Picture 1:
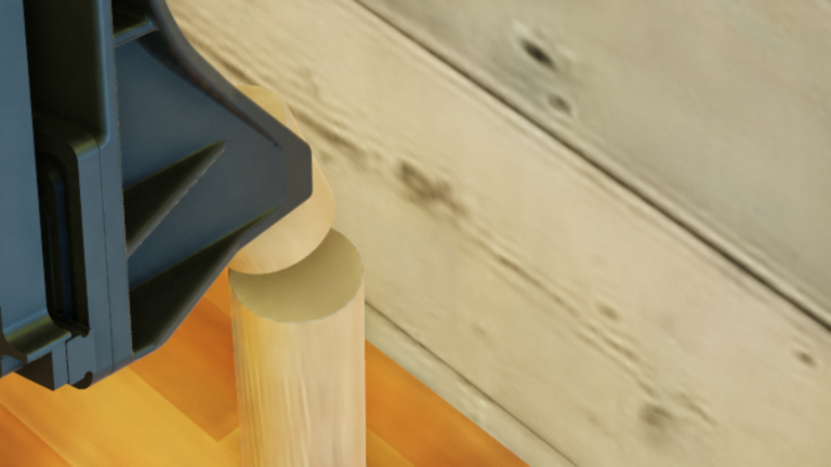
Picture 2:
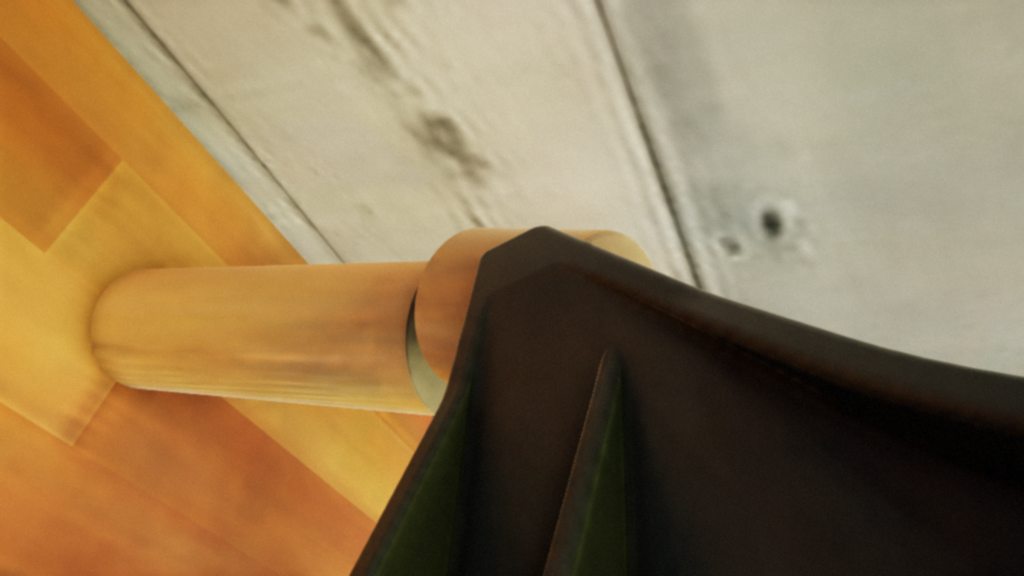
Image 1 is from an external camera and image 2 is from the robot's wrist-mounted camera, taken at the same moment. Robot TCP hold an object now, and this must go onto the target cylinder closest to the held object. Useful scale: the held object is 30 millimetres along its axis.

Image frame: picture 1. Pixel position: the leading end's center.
(272, 220)
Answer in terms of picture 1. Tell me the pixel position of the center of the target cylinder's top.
(295, 270)
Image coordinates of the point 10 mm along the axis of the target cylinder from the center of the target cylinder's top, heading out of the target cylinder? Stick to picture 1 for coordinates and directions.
(294, 240)
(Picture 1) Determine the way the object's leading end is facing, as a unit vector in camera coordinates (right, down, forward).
[0.29, 0.59, 0.75]
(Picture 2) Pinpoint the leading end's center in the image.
(480, 308)
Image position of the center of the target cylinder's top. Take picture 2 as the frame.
(454, 338)
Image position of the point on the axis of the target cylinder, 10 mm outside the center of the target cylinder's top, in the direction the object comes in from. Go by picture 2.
(499, 339)
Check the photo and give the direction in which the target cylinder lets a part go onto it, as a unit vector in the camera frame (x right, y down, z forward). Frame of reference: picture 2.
[-0.87, 0.01, 0.49]
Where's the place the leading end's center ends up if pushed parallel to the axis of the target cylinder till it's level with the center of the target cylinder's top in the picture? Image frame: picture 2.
(436, 308)
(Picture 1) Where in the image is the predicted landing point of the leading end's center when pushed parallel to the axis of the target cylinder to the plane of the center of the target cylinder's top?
(273, 248)
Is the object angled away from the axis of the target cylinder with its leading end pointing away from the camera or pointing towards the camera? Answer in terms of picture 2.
Away
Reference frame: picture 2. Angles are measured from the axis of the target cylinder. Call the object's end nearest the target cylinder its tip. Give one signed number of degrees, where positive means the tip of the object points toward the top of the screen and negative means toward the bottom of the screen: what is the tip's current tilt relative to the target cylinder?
5
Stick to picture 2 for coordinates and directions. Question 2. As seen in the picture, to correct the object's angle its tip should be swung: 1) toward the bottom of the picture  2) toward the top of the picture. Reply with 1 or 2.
1
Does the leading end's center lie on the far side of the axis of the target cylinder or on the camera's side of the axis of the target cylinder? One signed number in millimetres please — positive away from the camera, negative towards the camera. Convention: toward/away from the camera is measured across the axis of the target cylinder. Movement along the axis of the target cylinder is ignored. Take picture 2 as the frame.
-6.0
